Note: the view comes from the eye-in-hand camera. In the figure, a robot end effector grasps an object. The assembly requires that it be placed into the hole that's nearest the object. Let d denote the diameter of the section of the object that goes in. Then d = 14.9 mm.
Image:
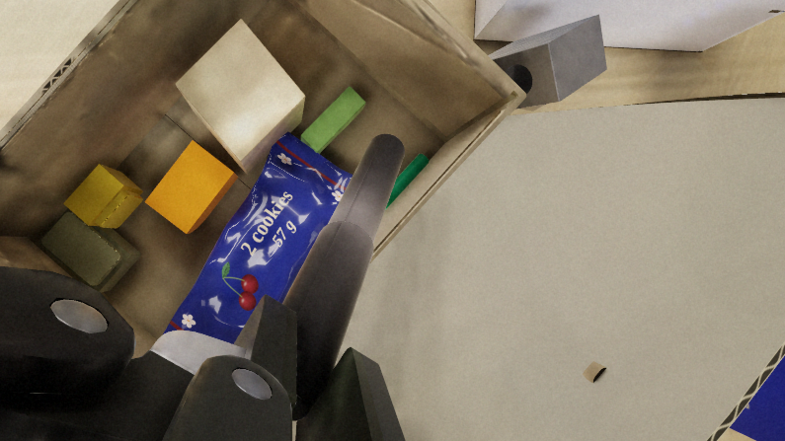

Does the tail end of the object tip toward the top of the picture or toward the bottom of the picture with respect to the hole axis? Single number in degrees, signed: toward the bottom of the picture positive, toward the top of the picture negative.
16
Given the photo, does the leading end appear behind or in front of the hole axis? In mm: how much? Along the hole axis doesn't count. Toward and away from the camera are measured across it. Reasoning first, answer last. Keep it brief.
Leading end at [386, 150], hole at [517, 81]
Gap along the axis ≈ 100.2 mm
Pushed straight in, it lands at [528, 67]
Its miss has a component of 15.9 px toward the viewer
Scale that way ≈ 1.91 px/mm
Offset = 15.9 / 1.91 = 8.3 mm
=> 8.3 mm in front
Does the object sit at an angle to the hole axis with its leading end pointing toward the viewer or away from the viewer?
away
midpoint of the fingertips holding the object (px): [290, 370]
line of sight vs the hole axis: 35°
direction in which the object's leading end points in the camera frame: [0.30, -0.61, 0.74]
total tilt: 33°
